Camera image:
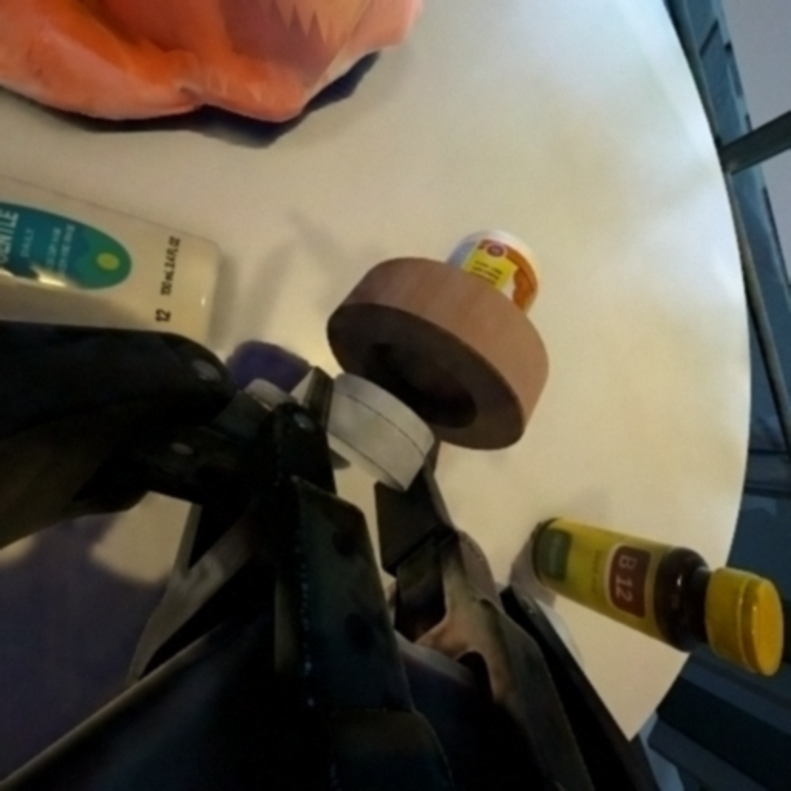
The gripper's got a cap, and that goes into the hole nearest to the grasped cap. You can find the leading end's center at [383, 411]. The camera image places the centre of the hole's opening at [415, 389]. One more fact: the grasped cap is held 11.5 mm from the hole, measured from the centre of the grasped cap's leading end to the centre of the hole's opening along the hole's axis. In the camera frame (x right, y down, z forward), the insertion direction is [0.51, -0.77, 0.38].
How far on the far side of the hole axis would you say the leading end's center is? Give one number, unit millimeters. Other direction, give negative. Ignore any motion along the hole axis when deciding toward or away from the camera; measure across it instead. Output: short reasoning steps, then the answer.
Leading end at [383, 411], hole at [415, 389]
Gap along the axis ≈ 11.5 mm
Pushed straight in, it lands at [401, 384]
Its miss has a component of 3.3 px to the far side
Scale that way ≈ 1.25 px/mm
Offset = 3.3 / 1.25 = 2.6 mm
Answer: 2.6
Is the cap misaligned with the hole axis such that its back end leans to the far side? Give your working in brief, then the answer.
If it were straight, the cap would be seen about 71° from end-on
It's seen about 75° from end-on
Its back end leans 75 - 71 = 4° to the far side, so its leading end points to the near side
Answer: yes
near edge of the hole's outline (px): [435, 362]
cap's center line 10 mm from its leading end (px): [366, 436]
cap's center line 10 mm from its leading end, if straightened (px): [367, 436]
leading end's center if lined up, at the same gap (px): [398, 417]
